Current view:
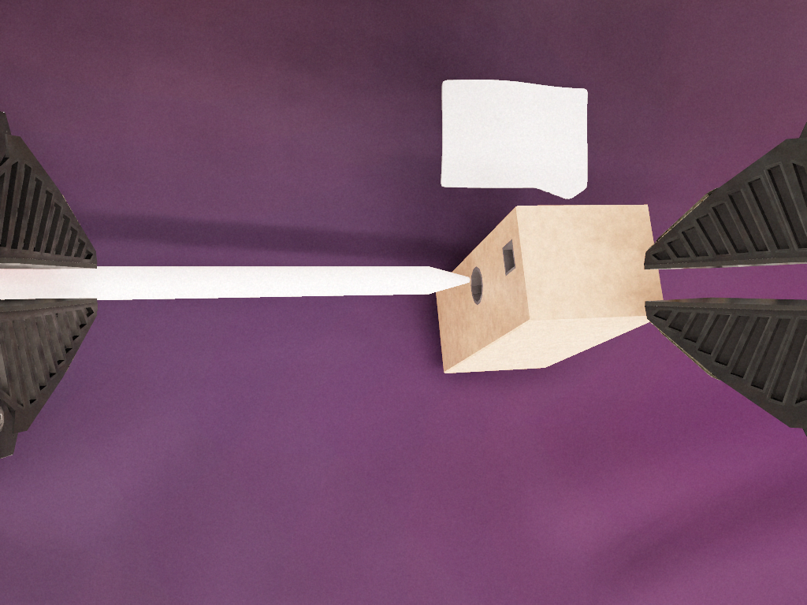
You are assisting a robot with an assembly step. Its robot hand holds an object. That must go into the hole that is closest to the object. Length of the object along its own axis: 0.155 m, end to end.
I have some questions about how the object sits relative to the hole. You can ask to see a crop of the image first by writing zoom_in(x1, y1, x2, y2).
zoom_in(390, 220, 500, 330)
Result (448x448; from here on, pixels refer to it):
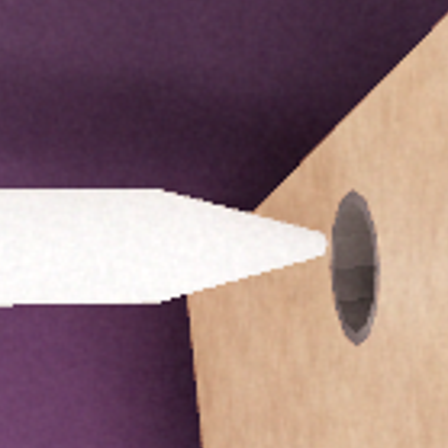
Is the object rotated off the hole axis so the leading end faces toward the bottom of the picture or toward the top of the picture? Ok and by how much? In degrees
down, 1°
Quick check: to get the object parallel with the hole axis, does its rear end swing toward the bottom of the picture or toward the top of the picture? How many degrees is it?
down, 1°
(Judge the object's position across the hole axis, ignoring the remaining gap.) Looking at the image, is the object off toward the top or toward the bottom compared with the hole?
It's off toward the top of the image.
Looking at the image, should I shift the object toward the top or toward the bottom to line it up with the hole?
Shift it toward the bottom of the image.
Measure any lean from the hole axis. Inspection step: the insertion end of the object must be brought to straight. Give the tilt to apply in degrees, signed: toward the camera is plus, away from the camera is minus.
14°
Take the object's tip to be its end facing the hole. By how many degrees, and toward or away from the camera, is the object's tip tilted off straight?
14 degrees, away from the camera.
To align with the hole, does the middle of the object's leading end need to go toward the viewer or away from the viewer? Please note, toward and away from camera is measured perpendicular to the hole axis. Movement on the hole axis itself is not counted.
toward
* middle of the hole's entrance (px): (354, 267)
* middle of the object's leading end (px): (324, 244)
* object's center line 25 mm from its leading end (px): (41, 246)
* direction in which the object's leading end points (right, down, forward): [0.89, -0.02, 0.46]
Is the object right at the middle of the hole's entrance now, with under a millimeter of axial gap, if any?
yes
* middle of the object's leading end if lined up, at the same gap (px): (351, 267)
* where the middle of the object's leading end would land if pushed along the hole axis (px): (328, 243)
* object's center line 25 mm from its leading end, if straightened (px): (12, 253)
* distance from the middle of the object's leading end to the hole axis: 0.67 cm
